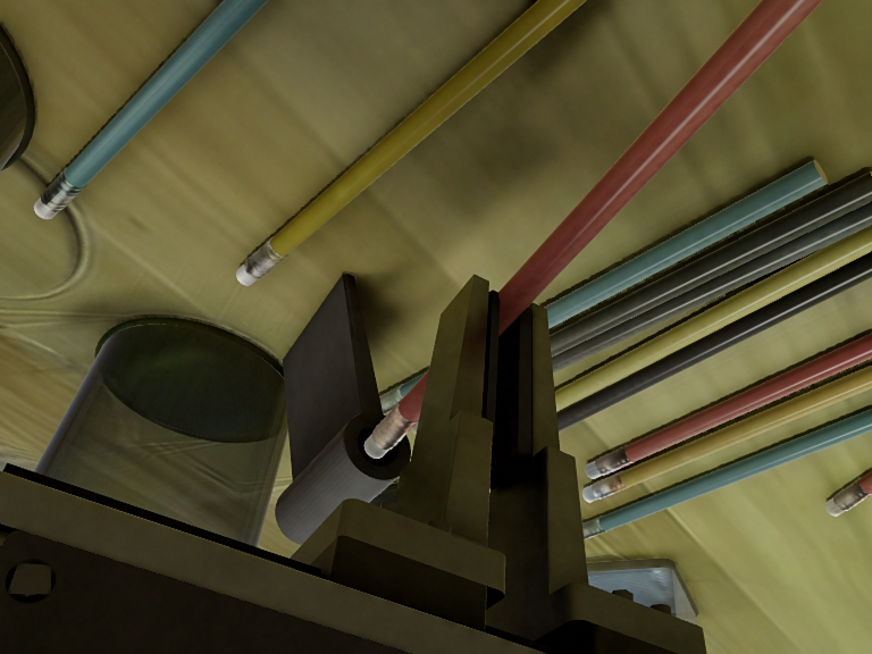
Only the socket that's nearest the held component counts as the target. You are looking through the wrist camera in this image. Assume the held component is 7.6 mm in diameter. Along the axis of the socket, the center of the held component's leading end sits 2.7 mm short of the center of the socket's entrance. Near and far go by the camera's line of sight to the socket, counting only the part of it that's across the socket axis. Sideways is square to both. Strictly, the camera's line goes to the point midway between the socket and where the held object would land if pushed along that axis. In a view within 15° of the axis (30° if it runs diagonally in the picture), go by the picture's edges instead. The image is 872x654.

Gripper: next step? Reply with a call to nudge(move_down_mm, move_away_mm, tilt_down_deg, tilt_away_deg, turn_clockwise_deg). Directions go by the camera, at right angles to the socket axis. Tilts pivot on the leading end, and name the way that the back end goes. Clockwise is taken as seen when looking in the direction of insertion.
nudge(0.1, 4.3, 2, -3, 0)
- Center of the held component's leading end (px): [373, 449]
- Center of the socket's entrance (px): [378, 445]
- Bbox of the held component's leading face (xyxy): [362, 439, 383, 459]
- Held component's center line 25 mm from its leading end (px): [414, 405]
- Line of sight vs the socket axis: 36°
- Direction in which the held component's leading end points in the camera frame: [-0.49, 0.57, 0.66]
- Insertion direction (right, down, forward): [-0.48, 0.52, 0.71]
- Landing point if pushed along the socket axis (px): [369, 453]
